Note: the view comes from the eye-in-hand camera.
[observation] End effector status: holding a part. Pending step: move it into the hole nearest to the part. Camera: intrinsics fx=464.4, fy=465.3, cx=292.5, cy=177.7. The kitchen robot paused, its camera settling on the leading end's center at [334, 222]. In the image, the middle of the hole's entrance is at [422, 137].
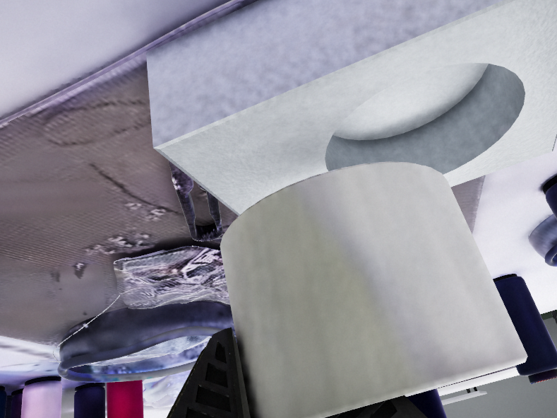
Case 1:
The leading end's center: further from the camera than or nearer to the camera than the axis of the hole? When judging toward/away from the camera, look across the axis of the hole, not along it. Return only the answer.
Nearer
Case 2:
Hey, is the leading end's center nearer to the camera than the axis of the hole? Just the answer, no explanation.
Yes
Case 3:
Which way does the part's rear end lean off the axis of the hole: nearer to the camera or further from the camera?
Further
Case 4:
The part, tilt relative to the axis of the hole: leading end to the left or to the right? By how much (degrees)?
1 degree left
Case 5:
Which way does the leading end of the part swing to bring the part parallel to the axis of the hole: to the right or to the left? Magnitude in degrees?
1 degree right
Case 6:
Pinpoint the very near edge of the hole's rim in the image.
[412, 75]
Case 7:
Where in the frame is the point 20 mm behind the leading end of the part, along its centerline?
[355, 292]
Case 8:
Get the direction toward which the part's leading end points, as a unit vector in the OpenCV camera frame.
[-0.24, -0.85, 0.47]
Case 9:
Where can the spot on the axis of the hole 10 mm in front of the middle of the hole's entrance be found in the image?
[433, 161]
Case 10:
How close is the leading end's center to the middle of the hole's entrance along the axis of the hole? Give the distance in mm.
28.9 mm
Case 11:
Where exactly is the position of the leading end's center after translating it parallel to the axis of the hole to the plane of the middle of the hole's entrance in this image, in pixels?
[310, 140]
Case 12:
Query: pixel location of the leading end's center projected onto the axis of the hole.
[455, 212]
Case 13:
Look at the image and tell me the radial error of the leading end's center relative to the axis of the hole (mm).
40.5
